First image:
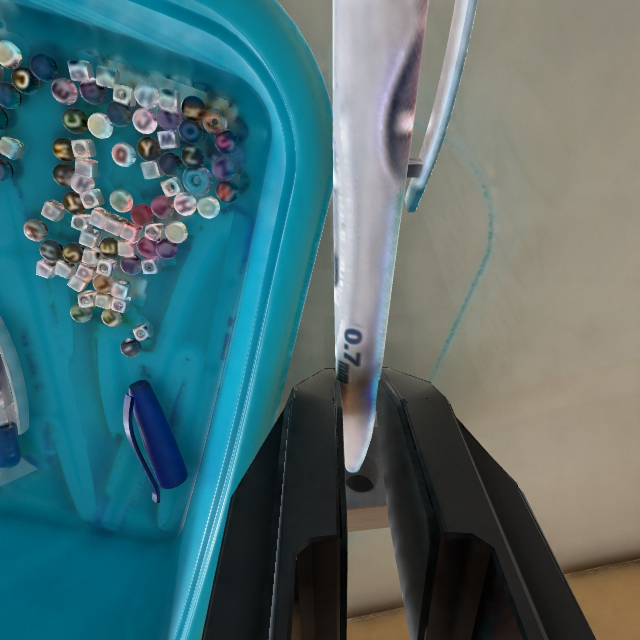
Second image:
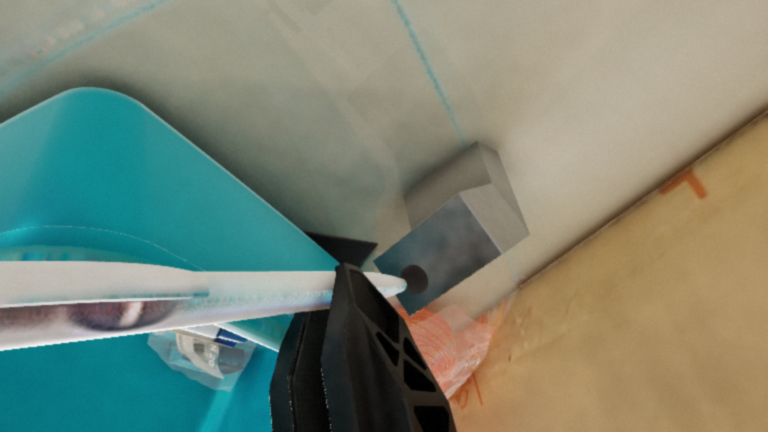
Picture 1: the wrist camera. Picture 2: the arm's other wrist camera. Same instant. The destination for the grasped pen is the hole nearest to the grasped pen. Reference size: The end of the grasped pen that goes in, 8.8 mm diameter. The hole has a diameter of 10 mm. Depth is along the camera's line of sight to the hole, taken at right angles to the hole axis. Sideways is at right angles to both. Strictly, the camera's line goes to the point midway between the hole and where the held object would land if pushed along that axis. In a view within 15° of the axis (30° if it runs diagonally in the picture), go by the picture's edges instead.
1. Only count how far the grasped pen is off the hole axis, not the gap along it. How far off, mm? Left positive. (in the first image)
2.3 mm
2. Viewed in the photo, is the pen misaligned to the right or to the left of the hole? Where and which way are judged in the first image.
Left
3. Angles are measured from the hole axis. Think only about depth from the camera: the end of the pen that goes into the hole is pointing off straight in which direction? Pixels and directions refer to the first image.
Toward the camera
